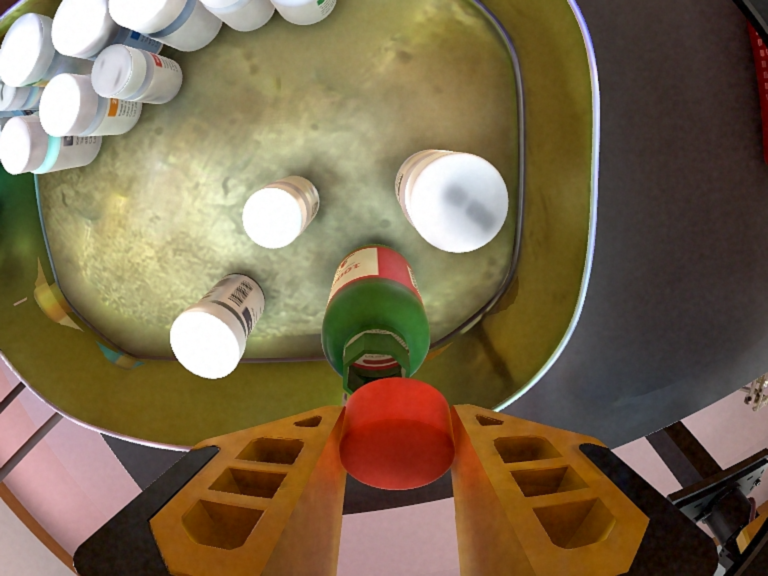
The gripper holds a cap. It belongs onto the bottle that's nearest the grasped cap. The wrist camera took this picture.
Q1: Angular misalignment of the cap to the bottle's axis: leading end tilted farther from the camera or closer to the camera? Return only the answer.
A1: closer

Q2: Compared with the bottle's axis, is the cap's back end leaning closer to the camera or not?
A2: no

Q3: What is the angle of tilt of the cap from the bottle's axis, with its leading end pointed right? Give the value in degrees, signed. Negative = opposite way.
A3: 4

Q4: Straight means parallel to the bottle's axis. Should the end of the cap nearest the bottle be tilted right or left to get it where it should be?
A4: left

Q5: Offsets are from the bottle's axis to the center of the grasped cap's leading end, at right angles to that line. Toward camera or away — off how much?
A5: 2.9 mm toward the camera.

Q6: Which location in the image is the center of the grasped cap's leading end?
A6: [396, 416]

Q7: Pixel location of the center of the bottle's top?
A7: [375, 379]

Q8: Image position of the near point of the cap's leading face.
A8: [395, 376]

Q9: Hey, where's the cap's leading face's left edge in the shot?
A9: [344, 416]

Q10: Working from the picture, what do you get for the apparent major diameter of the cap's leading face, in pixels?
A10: 105 px

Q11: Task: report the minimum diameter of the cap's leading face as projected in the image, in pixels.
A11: 73 px

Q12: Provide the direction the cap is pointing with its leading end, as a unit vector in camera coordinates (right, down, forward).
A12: [0.03, -0.44, 0.90]

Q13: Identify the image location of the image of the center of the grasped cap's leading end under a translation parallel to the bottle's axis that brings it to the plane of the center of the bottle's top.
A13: [392, 370]

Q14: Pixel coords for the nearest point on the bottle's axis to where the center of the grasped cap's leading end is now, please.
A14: [376, 425]
